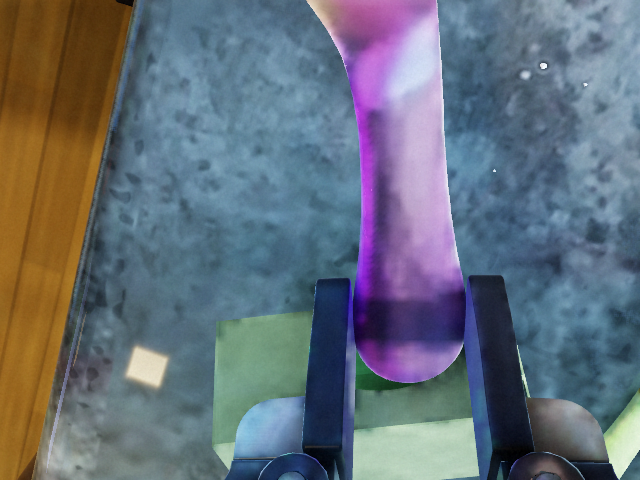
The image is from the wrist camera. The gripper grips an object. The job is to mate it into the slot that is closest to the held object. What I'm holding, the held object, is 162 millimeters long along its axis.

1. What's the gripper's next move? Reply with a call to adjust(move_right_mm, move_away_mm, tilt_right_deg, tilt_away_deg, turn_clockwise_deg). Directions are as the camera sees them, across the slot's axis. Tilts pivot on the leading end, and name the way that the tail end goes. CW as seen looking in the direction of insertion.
adjust(-5.6, 4.5, 0, -6, 0)
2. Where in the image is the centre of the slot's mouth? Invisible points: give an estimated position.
(389, 363)
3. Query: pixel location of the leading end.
(414, 369)
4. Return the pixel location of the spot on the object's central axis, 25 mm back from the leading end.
(409, 303)
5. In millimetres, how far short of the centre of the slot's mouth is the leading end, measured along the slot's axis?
5.5 mm
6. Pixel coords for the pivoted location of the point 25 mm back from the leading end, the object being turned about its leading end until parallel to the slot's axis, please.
(410, 314)
